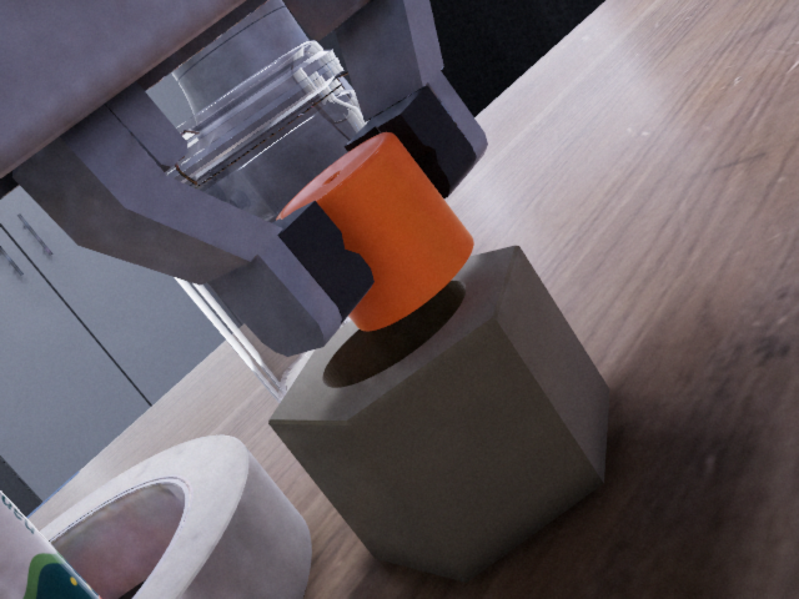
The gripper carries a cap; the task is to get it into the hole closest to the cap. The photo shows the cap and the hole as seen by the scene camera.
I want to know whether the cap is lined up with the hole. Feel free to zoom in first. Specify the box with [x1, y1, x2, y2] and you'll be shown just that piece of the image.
[280, 110, 640, 470]
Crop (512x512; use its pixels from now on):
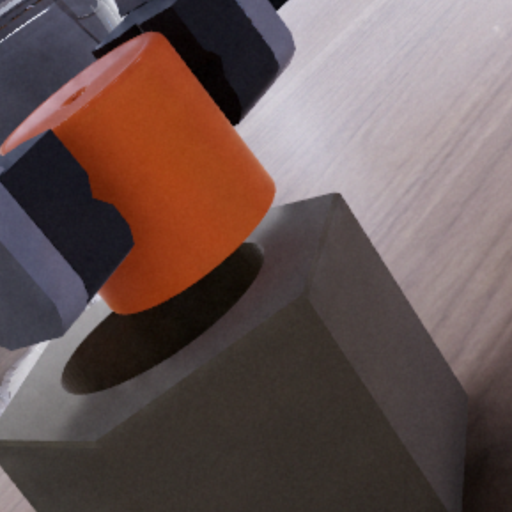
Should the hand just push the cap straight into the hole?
Not yet. Tilt the cap's back end 4° to the right and 2° away from the viewer, pivoting on its lower end. Move the cap 8.6 mm to the left and 4.1 mm away from the viewer. Then push it straight in.
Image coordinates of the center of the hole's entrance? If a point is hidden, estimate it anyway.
[160, 315]
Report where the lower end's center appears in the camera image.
[191, 244]
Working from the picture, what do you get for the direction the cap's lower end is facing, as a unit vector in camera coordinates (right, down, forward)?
[0.60, 0.74, 0.30]
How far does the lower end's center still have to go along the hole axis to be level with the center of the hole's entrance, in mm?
6.8 mm
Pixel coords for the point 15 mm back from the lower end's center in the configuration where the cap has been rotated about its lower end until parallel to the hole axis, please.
[126, 148]
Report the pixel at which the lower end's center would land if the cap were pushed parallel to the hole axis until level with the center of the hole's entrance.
[219, 285]
